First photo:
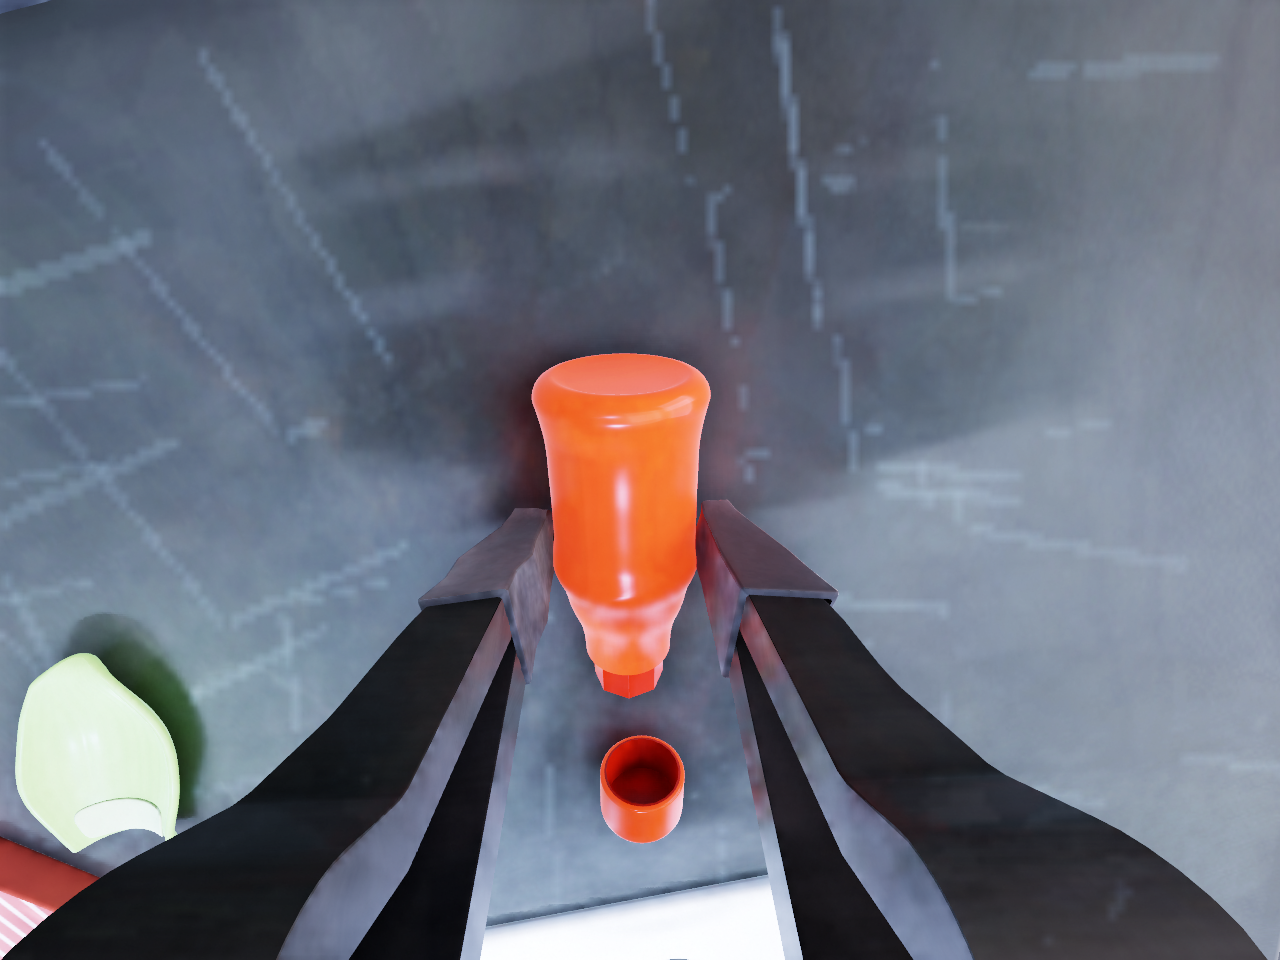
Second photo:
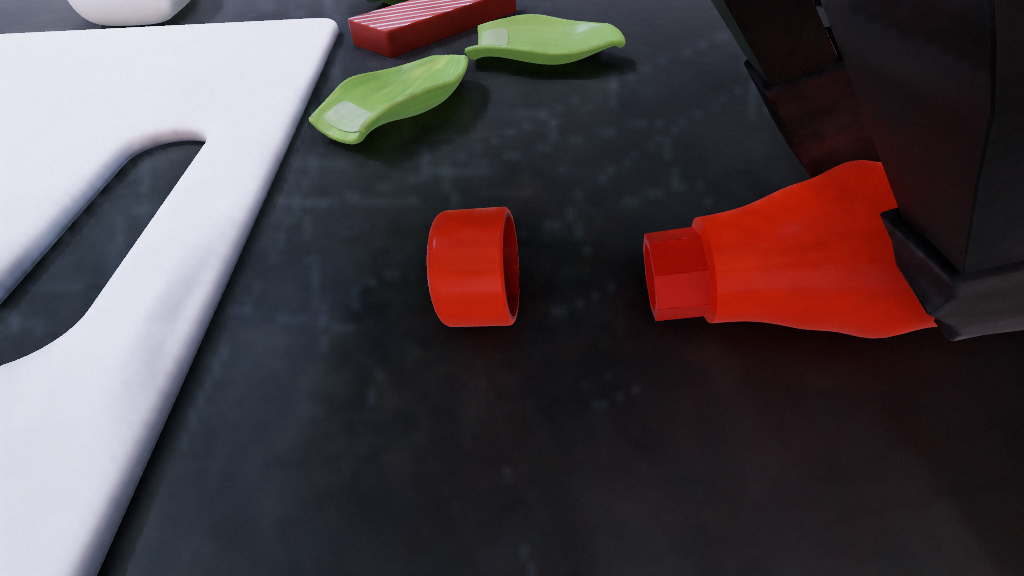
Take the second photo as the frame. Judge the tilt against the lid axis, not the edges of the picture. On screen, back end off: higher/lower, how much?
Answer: Higher, 5°
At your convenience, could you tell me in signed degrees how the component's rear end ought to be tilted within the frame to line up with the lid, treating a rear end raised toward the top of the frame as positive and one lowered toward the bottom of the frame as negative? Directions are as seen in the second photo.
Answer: -5°
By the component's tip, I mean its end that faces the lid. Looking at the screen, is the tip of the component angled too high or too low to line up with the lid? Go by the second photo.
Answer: Too low
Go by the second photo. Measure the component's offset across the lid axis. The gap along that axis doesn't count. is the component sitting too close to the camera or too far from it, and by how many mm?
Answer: too far from the camera, 7.4 mm
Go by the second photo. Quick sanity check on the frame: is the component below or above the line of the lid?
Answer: Below
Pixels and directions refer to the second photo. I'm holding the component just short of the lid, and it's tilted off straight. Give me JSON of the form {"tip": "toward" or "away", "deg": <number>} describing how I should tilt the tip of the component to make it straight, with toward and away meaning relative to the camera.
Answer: {"tip": "toward", "deg": 3}
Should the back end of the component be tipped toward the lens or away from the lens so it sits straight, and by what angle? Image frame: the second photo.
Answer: Away from the lens, 3°
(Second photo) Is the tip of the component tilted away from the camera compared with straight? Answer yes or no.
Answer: yes
